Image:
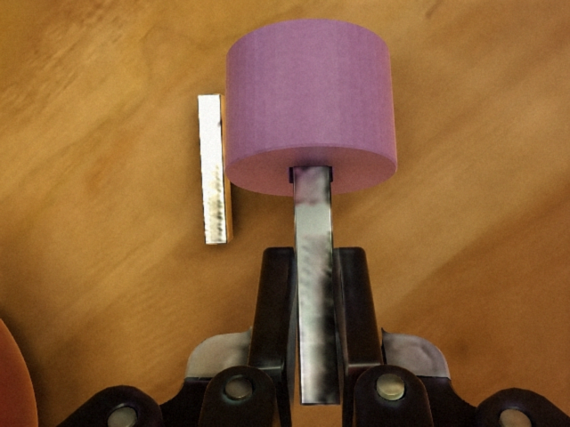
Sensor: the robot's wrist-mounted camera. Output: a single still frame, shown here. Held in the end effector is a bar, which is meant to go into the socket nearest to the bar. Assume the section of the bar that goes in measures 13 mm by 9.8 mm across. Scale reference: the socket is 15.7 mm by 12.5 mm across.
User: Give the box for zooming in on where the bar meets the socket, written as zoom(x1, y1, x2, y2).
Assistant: zoom(180, 10, 480, 310)
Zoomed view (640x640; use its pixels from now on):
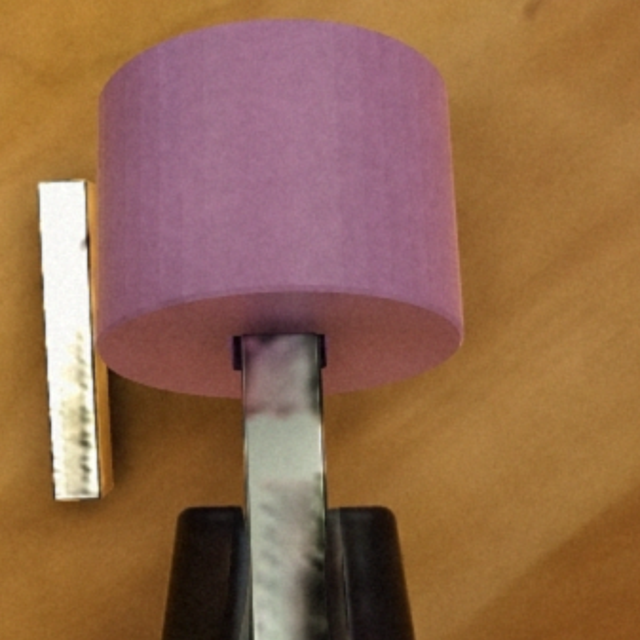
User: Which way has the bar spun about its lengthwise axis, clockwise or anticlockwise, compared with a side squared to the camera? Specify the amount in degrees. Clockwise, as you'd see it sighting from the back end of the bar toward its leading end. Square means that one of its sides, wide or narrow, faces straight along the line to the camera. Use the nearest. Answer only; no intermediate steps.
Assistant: anticlockwise, 1°
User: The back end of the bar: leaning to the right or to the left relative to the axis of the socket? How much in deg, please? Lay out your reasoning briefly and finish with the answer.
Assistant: Leading end at (281, 349)
30 mm back along its center line: (285, 594)
If it were straight, that would be at (289, 595)
The difference has a component of 3.8 px to the left
At about 8.61 px/mm, that's 3.8 / 8.61 = 0.4 mm
Its back end leans asin(0.4 / 30) = 1° that way, so its leading end points to the right
=> left, 1°
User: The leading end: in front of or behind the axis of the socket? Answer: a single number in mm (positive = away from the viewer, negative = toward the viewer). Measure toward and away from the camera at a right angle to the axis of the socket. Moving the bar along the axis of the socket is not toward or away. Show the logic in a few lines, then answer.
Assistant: Leading end at (281, 349), socket at (278, 352)
Gap along the axis ≈ 1.3 mm
Pushed straight in, it lands at (281, 338)
Its miss has a component of 13.9 px toward the viewer
Scale that way ≈ 2.37 px/mm
Offset = 13.9 / 2.37 = 5.9 mm
=> -5.9
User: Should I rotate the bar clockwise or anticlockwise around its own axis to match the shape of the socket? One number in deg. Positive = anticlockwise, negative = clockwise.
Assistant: -1
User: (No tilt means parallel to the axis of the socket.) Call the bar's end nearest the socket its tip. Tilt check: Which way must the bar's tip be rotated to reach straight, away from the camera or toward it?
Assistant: The tip must be rotated 2° toward the camera.
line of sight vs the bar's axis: 71°
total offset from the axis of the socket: 5.9 mm
